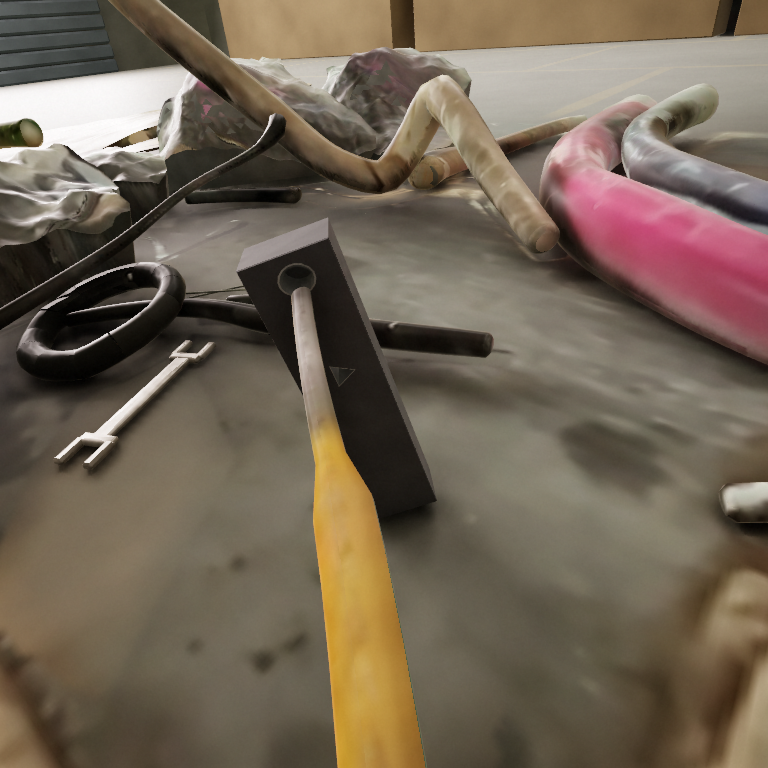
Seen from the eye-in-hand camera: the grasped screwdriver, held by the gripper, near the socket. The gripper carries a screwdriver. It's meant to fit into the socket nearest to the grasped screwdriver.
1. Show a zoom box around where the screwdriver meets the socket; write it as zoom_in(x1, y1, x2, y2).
zoom_in(240, 230, 360, 350)
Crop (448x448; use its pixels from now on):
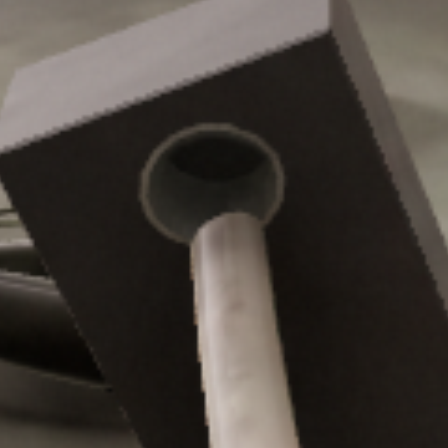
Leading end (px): (226, 234)
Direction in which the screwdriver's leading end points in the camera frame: [-0.20, -0.67, 0.72]
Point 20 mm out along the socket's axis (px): (196, 322)
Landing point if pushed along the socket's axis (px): (229, 211)

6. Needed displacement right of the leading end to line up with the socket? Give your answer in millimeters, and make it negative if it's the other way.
-1.3

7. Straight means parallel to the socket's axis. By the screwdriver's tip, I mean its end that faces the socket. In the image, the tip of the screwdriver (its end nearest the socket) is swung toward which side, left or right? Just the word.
left

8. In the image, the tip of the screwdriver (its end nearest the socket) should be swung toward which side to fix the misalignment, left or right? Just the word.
right

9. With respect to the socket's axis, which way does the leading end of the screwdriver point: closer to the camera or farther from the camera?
Closer

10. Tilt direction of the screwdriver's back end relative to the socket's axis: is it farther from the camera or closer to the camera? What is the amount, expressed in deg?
Farther, 8°

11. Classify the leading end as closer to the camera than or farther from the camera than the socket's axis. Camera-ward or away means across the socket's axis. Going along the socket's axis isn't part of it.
Farther
